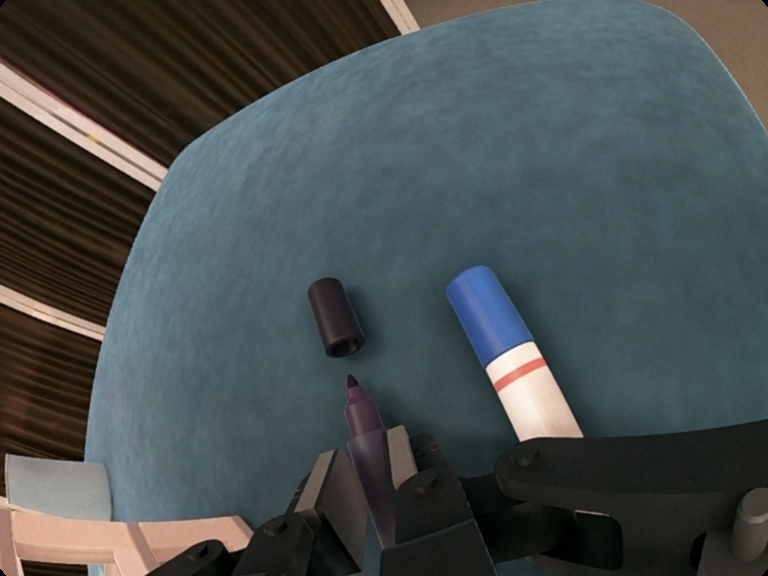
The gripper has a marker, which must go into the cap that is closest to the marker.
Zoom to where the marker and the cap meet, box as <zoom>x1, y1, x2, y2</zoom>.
<zoom>230, 290, 400, 460</zoom>
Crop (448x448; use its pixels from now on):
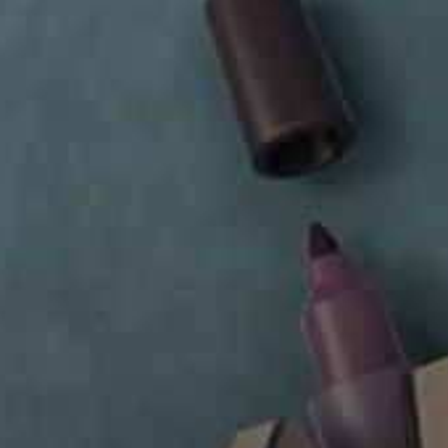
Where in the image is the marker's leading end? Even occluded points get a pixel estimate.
x=314, y=223
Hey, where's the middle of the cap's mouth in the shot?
x=305, y=151
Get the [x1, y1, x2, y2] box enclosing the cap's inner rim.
[266, 128, 343, 172]
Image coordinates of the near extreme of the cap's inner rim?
x=298, y=133
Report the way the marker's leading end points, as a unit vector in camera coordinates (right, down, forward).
[-0.32, -0.74, 0.59]
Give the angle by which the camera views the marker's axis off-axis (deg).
66
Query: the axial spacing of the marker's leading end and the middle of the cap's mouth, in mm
13.4
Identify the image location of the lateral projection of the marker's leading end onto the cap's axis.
x=333, y=225
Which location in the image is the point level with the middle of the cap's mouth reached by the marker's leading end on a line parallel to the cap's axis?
x=286, y=147
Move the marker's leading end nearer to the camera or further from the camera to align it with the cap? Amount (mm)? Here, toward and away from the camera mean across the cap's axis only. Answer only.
3.4 mm further
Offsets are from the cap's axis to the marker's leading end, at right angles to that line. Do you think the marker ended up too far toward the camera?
Yes
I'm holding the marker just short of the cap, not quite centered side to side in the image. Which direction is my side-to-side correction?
Rightward.
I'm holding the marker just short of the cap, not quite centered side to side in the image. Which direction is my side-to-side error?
Leftward.
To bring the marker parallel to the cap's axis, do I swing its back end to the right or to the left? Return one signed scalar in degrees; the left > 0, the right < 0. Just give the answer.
-3
